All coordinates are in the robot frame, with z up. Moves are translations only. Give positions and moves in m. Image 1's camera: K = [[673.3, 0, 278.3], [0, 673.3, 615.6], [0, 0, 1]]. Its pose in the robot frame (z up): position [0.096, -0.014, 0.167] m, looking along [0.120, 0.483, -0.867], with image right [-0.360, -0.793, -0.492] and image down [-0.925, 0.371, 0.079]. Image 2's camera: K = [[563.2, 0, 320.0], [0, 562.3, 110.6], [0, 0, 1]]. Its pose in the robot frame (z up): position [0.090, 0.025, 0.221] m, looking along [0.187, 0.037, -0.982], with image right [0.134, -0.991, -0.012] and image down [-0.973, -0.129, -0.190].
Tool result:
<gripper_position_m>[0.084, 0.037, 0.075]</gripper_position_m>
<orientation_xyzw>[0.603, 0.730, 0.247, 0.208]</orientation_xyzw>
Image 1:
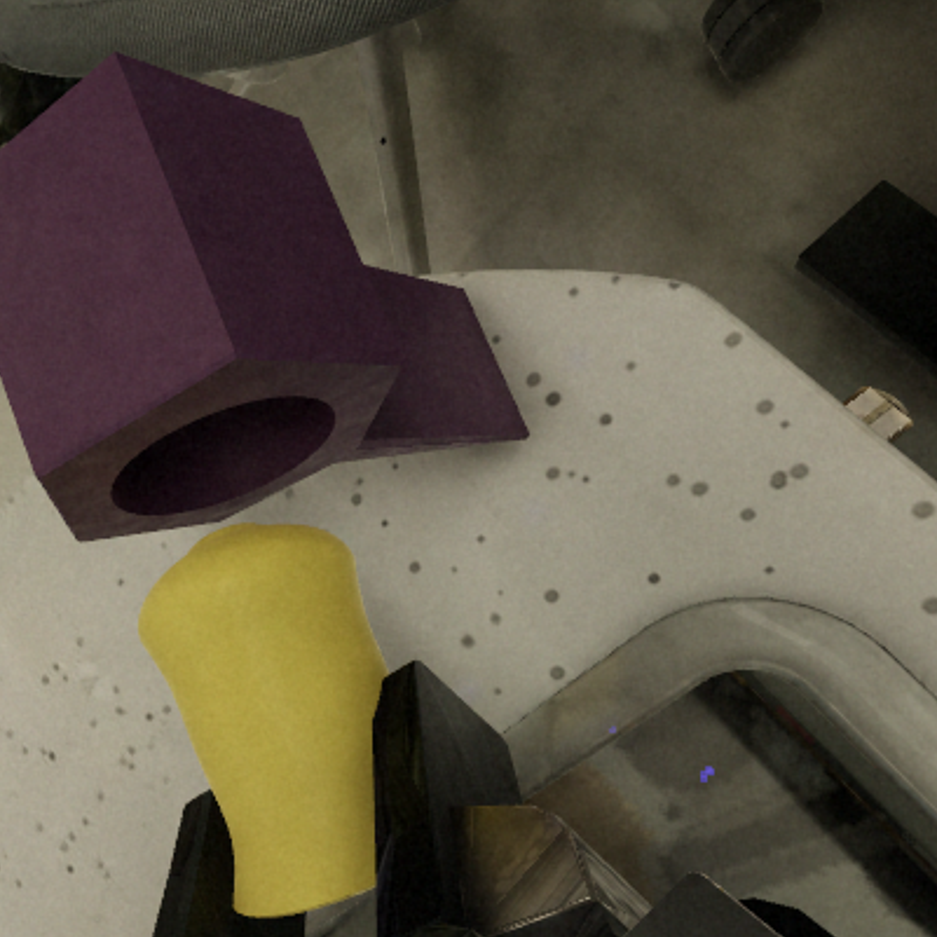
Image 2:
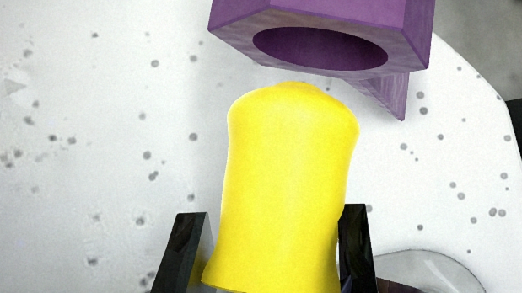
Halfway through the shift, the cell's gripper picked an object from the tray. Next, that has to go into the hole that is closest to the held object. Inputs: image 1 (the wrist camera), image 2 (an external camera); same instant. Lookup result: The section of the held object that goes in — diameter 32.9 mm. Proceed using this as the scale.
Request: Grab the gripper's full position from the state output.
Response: [0.084, 0.037, 0.075]
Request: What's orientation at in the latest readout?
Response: [0.603, 0.730, 0.247, 0.208]
